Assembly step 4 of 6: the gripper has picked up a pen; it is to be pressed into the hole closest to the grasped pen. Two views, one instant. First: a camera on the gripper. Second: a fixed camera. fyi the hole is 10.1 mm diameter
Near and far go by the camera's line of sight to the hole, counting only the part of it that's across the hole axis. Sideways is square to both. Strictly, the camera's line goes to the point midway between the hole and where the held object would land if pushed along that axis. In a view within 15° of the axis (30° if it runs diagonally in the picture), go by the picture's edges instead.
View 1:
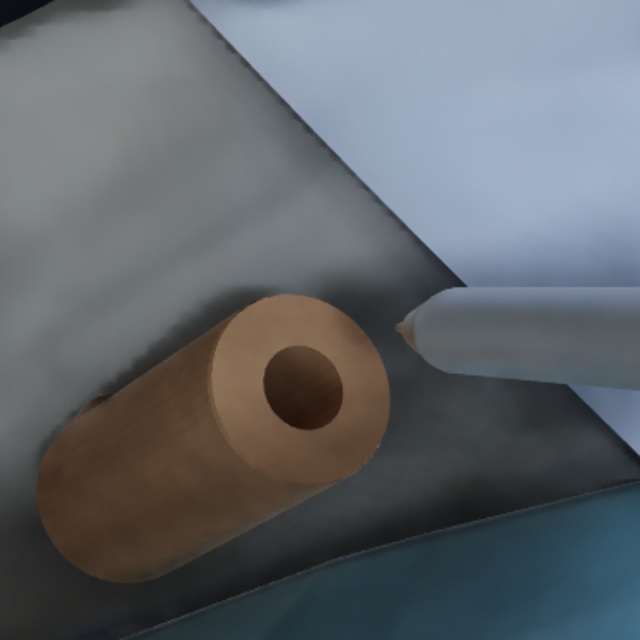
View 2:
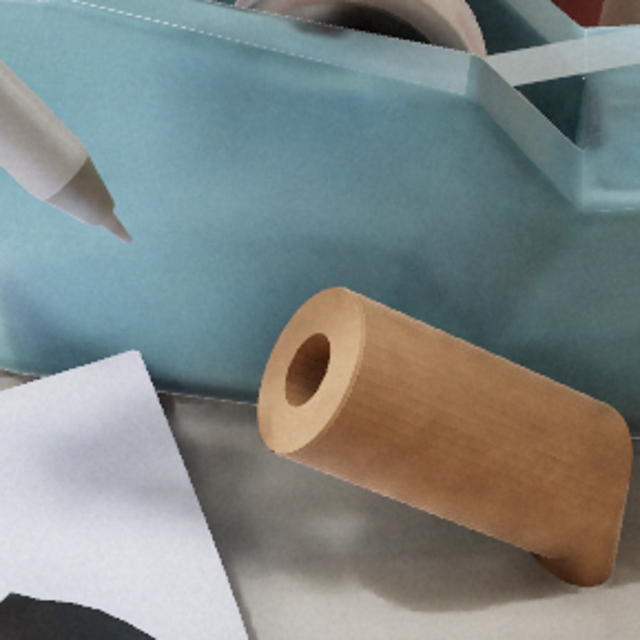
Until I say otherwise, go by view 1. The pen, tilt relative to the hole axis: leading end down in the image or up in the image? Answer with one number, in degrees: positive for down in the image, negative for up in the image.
-15

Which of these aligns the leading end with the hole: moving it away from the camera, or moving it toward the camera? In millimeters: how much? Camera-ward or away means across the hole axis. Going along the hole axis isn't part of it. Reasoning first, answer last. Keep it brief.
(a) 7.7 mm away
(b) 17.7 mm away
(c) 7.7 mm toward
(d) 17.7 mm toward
View 1: leading end at x=398, y=327, hole at x=303, y=387
View 2: leading end at x=130, y=241, hole at x=307, y=369
Let g be the gap along the axis, d the offset away from view 1's camera, and s the offset downward in view 1
s ≈ -0.3 mm
In view 1 it looks 10.9 mm out along the axis: 0.56 g + 0.83 d = 10.9
In view 2 it looks 24.8 mm out along the axis: 0.88 g + 0.29 d + 0.37 s = 24.8
Solving: g = 30.8 mm, d = -7.7 mm
=> a

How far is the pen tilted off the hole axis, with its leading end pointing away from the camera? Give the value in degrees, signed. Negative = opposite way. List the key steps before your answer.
Leading end at x=398, y=327
30 mm back along its center line: x=549, y=335
If it were straight, that would be at x=572, y=223
The difference has a component of 62.3 px toward the camera
At about 8.22 px/mm, that's 62.3 / 8.22 = 7.6 mm
Its tail end leans asin(7.6 / 30) = 15° that way, so its leading end points away from the camera
=> 15

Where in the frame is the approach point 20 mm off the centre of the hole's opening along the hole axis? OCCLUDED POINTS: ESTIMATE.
x=397, y=331

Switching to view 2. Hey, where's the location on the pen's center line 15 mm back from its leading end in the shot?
x=39, y=151

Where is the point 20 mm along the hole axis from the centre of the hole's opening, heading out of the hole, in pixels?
x=173, y=314

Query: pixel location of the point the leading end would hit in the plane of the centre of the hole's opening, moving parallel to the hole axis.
x=343, y=333

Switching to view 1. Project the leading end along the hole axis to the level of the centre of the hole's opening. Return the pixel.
x=250, y=416

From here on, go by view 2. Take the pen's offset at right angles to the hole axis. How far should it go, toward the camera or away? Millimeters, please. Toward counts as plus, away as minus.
-5.0 mm

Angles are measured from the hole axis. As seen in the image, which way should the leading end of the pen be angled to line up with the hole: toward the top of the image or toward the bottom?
top
